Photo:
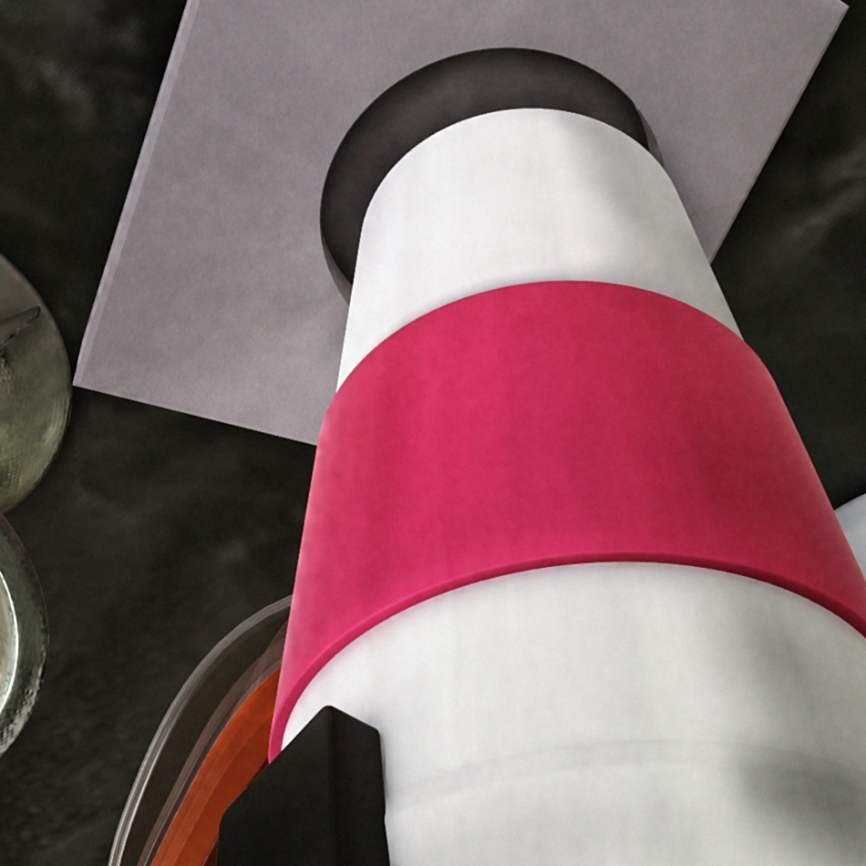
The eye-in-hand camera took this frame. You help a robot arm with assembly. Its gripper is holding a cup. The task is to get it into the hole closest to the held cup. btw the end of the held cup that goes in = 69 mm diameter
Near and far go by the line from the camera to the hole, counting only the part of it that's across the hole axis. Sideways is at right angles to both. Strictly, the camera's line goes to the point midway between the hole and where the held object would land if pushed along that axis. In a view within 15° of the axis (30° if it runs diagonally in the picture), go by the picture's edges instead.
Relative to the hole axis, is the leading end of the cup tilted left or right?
Right

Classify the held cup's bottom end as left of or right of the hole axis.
Right

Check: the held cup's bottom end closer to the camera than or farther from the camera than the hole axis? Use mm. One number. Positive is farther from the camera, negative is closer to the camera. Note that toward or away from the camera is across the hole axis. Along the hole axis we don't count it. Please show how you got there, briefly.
Leading end at (521, 246), hole at (495, 216)
Gap along the axis ≈ 7.1 mm
Pushed straight in, it lands at (515, 231)
Its miss has a component of 20.5 px farther from the camera
Scale that way ≈ 4.14 px/mm
Offset = 20.5 / 4.14 = 5.0 mm
Answer: +5.0

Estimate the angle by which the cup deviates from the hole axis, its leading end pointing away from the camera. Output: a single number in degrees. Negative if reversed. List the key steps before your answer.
If it were straight, the cup would be seen about 29° from end-on
It's seen about 36° from end-on
Its tail end leans 36 - 29 = 7° farther from the camera, so its leading end points closer to the camera
Answer: -7
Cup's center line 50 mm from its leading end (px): (543, 409)
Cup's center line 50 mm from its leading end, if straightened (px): (573, 374)
